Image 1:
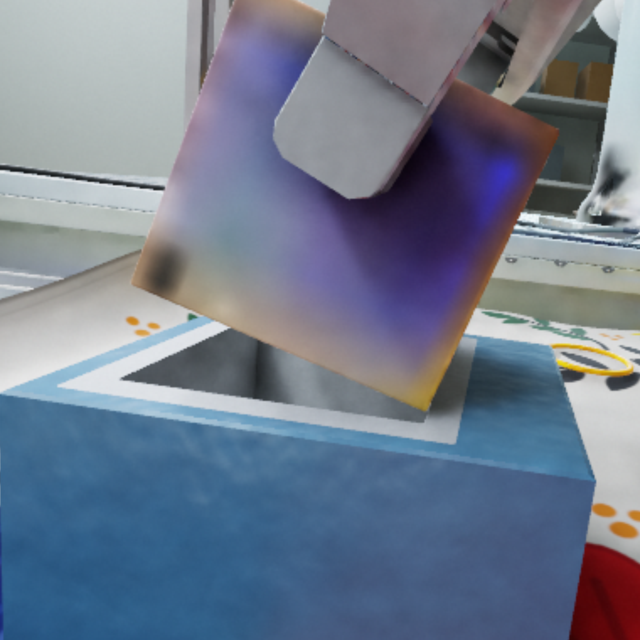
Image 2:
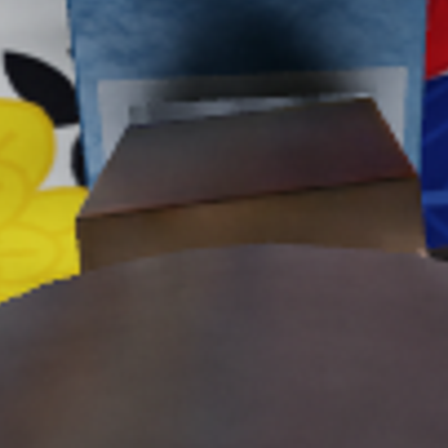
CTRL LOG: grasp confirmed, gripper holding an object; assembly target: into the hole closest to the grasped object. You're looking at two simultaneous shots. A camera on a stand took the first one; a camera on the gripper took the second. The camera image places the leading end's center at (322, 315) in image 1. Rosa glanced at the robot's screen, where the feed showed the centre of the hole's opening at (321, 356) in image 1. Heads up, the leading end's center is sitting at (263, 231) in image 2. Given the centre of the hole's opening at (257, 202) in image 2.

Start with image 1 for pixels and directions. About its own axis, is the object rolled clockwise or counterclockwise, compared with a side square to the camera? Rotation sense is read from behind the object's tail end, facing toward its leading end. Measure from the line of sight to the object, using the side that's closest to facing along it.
clockwise
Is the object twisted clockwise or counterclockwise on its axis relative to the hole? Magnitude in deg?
counterclockwise, 5 deg
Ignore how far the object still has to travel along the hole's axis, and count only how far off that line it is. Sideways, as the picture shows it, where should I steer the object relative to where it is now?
Further right
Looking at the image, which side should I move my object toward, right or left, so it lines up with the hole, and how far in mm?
Right, 0.6 mm
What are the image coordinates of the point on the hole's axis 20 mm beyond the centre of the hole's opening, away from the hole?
(328, 276)
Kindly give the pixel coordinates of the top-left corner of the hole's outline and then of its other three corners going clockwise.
(116, 379), (258, 314), (454, 341), (423, 423)
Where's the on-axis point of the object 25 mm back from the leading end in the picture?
(363, 220)
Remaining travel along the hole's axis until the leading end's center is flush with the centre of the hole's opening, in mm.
10.6 mm
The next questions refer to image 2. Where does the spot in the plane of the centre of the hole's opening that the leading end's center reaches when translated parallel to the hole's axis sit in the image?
(262, 203)
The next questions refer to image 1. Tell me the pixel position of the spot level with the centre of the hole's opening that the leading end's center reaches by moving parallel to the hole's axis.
(319, 357)
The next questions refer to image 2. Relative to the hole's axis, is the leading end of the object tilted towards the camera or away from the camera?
away
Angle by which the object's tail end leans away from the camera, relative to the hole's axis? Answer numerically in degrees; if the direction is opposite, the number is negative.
-18
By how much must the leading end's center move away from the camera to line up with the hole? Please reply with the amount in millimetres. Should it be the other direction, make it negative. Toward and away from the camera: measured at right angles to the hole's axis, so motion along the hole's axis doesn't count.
-0.3
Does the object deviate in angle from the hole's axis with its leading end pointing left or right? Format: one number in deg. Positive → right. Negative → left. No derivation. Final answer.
1
